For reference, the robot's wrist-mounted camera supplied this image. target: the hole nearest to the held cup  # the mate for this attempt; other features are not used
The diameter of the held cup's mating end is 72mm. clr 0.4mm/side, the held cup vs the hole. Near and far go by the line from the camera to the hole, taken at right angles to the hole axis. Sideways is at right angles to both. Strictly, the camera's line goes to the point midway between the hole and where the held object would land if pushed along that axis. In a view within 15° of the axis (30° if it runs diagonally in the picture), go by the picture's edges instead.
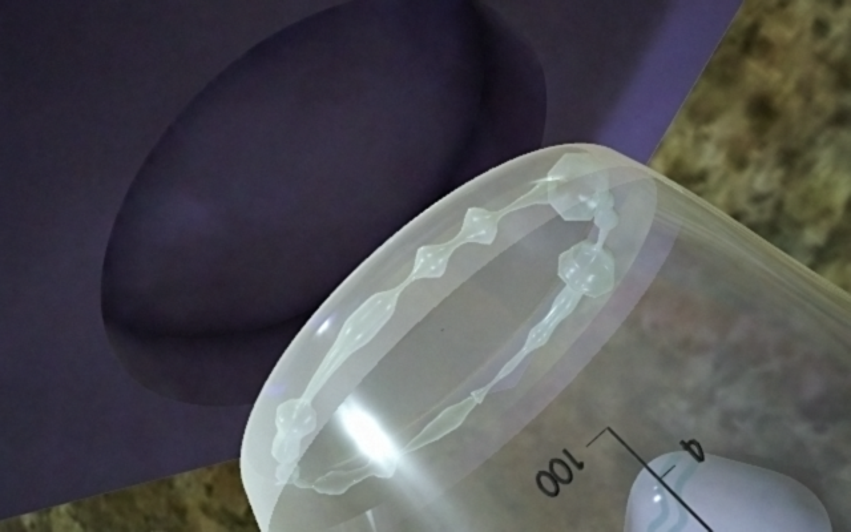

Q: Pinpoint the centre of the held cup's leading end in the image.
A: (435, 319)
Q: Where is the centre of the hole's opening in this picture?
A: (347, 223)
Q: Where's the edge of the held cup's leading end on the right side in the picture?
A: (606, 165)
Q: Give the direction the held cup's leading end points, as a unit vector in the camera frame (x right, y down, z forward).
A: [-0.63, -0.68, 0.39]
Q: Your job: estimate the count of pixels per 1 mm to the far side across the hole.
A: 4.2
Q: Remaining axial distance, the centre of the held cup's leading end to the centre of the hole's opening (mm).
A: 19 mm
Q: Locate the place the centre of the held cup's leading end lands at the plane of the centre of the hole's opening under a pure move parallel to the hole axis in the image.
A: (362, 236)
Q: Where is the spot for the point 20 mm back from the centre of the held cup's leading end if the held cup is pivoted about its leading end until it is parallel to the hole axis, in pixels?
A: (525, 422)
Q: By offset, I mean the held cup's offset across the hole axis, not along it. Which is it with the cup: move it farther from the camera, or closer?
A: Move it closer to the camera, 5 mm.
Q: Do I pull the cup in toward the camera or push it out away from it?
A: Pull it in toward the camera, 5 mm.
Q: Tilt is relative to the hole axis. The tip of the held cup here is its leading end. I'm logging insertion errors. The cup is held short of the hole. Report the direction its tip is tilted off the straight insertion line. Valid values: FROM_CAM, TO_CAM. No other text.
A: TO_CAM
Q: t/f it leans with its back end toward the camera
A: false
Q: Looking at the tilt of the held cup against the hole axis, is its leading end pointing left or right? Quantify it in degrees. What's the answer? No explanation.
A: 1 degree left
